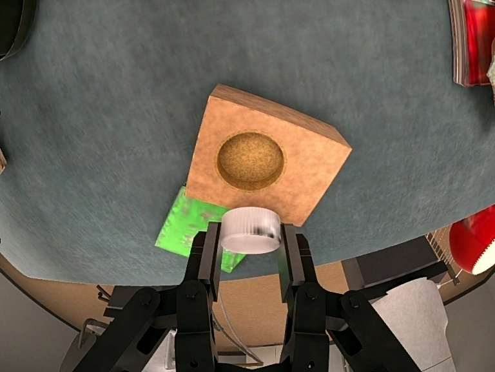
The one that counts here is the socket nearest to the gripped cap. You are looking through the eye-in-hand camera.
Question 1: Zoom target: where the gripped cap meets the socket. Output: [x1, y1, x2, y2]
[150, 80, 350, 280]
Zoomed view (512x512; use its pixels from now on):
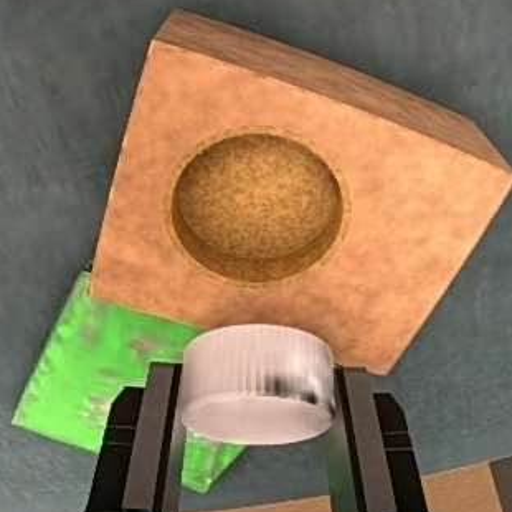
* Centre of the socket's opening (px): (257, 213)
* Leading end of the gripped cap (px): (258, 354)
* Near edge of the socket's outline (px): (256, 133)
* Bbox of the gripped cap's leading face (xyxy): [184, 318, 332, 382]
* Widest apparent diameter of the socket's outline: 172 px
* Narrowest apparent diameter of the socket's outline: 148 px
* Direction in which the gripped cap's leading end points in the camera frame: [0.02, -0.83, 0.55]
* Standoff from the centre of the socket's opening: 19.2 mm
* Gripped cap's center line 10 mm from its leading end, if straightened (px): (258, 388)
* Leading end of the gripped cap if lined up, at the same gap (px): (256, 265)
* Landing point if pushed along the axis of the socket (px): (258, 297)
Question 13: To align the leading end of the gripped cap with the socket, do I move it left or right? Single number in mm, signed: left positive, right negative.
0.3
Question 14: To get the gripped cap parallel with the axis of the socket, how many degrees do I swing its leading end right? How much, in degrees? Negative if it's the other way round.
-1
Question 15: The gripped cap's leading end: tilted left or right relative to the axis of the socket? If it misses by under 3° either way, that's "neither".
neither
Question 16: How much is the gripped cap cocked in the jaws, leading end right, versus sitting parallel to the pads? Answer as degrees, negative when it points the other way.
0
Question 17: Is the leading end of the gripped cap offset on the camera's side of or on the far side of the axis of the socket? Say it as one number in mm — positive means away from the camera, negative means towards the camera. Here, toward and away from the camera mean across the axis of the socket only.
23.5
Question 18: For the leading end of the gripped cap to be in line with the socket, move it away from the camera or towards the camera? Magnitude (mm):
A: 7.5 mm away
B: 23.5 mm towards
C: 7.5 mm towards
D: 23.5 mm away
B
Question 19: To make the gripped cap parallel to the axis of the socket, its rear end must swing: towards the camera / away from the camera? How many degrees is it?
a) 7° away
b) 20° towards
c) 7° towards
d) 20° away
b
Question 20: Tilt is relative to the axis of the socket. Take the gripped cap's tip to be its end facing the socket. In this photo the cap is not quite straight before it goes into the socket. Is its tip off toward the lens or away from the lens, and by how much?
Toward the lens, 20°
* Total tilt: 20°
